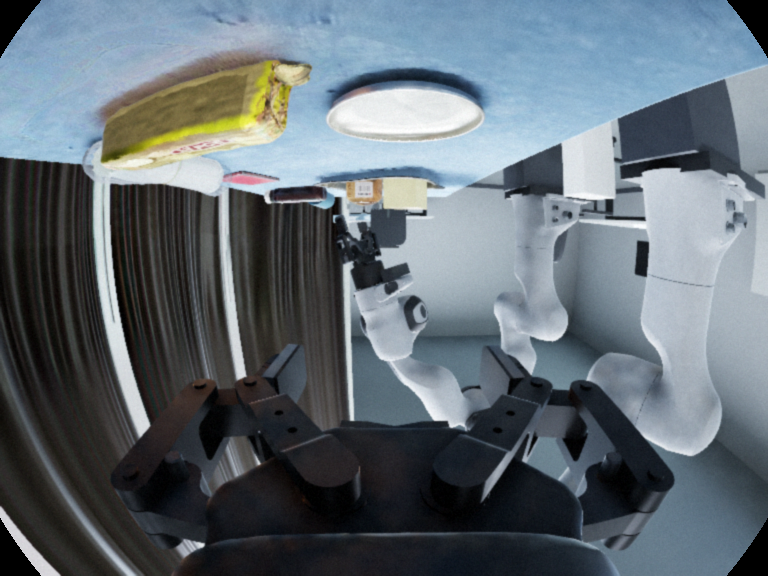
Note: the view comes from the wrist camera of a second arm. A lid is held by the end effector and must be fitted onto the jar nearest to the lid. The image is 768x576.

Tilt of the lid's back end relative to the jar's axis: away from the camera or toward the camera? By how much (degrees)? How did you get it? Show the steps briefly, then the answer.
If it were straight, the lid would be seen about 88° from end-on
It's seen about 87° from end-on
Its back end leans 88 - 87 = 1° toward the camera, so its leading end points away from the camera
Answer: Toward, 1 deg
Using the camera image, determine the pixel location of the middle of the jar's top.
(364, 209)
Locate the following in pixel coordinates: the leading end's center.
(351, 215)
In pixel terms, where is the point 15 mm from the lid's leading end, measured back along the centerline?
(351, 221)
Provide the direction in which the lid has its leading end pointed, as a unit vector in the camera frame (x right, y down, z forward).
[-0.02, -0.98, -0.18]
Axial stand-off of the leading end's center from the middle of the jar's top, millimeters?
13.7 mm
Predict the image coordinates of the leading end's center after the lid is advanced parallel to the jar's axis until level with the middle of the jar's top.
(351, 209)
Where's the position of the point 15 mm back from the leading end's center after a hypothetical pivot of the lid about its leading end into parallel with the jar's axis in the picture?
(351, 221)
